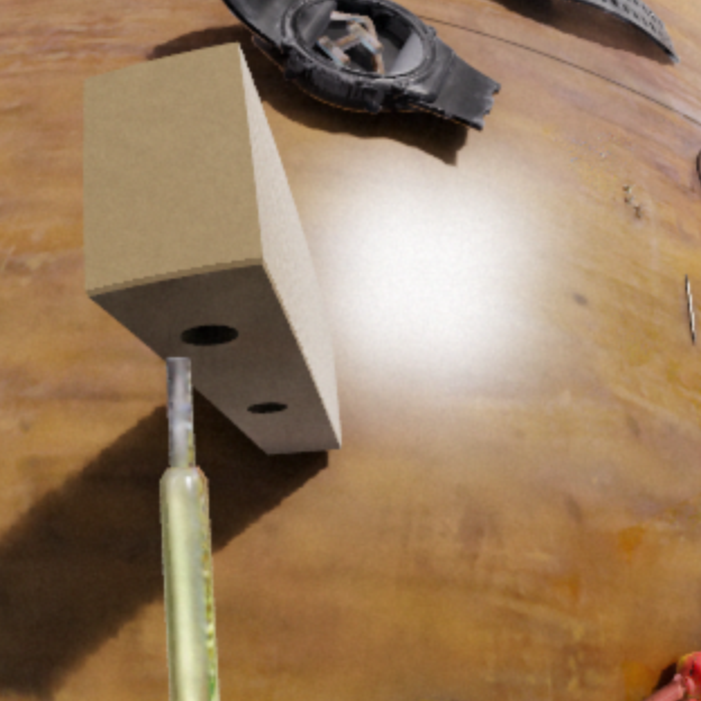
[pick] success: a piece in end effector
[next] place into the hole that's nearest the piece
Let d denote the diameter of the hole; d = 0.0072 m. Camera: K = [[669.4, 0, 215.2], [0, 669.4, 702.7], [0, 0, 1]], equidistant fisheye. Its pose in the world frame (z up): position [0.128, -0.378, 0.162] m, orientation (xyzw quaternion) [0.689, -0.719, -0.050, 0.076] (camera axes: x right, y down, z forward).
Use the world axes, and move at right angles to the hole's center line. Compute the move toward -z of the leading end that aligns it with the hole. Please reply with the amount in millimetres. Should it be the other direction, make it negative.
-2

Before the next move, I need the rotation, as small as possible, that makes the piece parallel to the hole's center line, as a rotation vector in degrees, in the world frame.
[0, 8, 1]

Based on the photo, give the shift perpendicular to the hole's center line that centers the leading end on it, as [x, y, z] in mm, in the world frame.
[0.1, -3.9, 1.6]

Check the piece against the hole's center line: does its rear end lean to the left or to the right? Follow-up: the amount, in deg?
left, 1°

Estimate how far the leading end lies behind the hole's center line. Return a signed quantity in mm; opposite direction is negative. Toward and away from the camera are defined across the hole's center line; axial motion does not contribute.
1

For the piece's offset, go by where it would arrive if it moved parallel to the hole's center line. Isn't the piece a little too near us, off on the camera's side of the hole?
No

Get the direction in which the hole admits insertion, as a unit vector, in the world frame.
[1.00, 0.02, 0.00]

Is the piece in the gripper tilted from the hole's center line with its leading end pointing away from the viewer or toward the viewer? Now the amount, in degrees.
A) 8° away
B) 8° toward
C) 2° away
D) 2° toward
B

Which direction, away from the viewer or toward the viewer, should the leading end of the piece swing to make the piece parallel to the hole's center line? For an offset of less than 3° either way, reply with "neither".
away

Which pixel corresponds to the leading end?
(177, 357)

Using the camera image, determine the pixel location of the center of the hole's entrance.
(209, 335)

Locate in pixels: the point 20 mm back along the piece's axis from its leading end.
(185, 515)

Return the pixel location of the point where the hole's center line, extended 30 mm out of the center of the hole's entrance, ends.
(225, 577)

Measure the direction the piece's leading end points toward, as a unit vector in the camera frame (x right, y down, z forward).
[-0.04, -0.95, -0.31]

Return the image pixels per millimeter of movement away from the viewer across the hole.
2.9

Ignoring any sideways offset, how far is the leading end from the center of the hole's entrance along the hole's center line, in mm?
2 mm

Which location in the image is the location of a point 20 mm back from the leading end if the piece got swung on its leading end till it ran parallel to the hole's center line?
(187, 514)

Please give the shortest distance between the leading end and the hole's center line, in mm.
4 mm
